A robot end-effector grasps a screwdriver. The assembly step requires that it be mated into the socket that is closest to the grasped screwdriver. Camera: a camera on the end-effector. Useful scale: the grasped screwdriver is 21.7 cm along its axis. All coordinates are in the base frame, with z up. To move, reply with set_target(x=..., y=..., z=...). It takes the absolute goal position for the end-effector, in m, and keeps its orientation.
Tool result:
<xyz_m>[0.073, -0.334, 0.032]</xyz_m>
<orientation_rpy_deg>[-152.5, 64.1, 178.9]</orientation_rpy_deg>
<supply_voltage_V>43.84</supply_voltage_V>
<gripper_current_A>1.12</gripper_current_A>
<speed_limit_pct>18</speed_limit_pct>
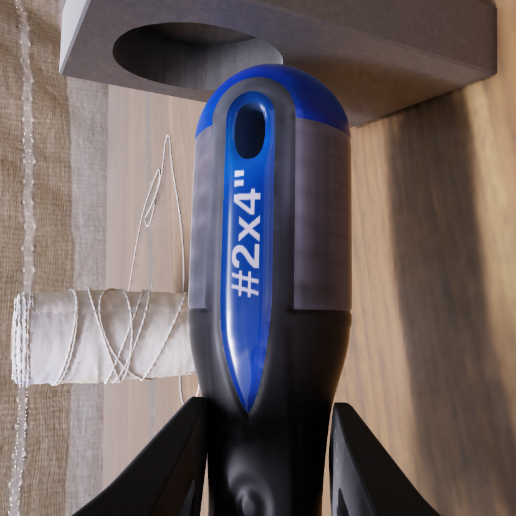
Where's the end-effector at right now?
[0.073, -0.334, 0.032]
